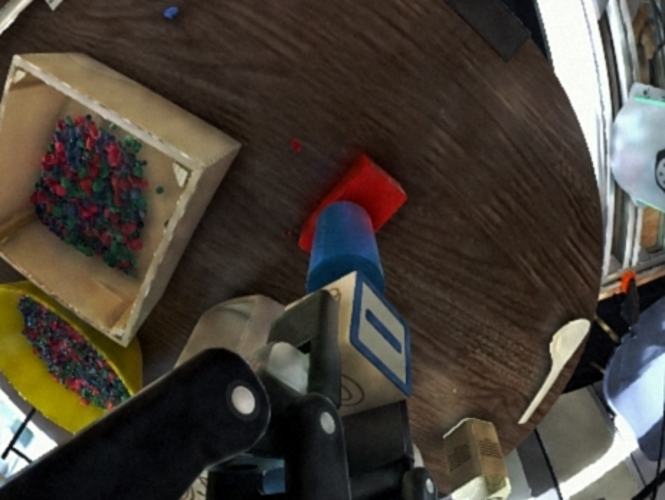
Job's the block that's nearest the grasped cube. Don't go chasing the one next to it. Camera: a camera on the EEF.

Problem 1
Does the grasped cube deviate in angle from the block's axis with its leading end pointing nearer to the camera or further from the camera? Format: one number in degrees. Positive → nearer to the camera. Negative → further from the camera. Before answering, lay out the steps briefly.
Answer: Leading end at (346, 316)
10 mm back along its center line: (343, 338)
If it were straight, that would be at (347, 335)
The difference has a component of 3.4 px further from the camera
At about 2.43 px/mm, that's 3.4 / 2.43 = 1.4 mm
Its tail end leans asin(1.4 / 10) = 8° that way, so its leading end points nearer to the camera
So: 8

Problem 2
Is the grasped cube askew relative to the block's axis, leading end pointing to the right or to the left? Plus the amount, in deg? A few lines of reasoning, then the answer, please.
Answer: Leading end at (346, 316)
10 mm back along its center line: (343, 338)
If it were straight, that would be at (347, 335)
The difference has a component of 3.5 px to the left
At about 3.2 px/mm, that's 3.5 / 3.2 = 1.1 mm
Its tail end leans asin(1.1 / 10) = 6° that way, so its leading end points to the right
So: Right, 6°
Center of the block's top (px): (345, 289)
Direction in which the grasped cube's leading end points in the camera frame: [0.17, -0.60, 0.78]
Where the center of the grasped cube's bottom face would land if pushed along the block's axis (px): (346, 291)
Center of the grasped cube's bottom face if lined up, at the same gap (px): (346, 314)
